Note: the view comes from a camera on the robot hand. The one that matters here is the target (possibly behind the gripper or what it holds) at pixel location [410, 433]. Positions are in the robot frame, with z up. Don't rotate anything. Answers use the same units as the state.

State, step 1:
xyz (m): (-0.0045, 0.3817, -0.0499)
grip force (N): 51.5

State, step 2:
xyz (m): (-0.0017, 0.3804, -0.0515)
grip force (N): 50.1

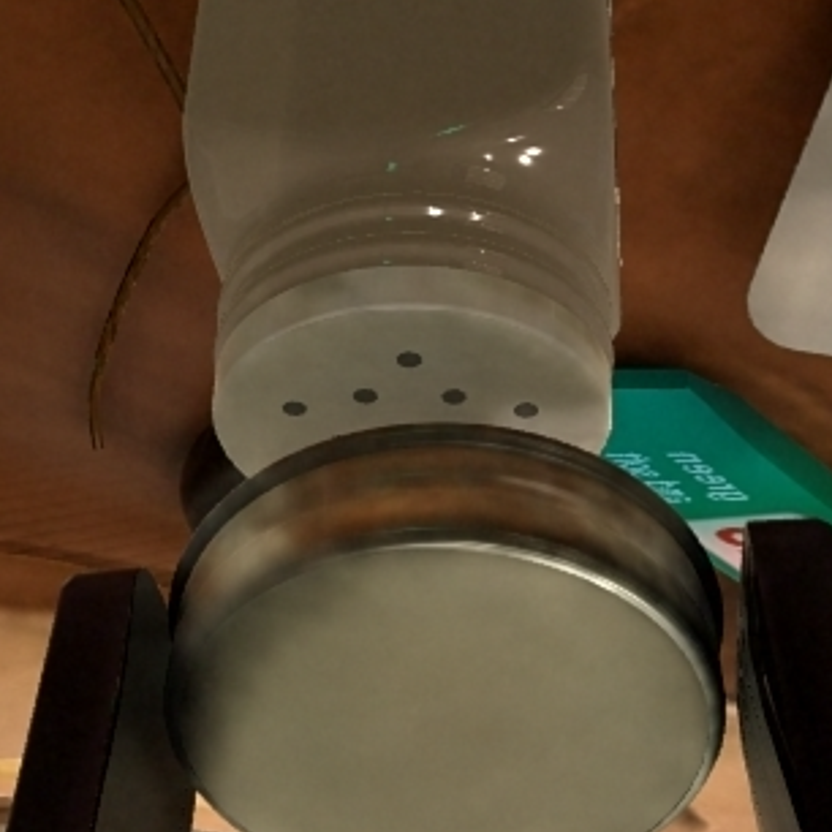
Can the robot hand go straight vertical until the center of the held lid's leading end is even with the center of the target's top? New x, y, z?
(-0.0017, 0.3804, -0.0795)
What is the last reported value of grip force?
50.1 N
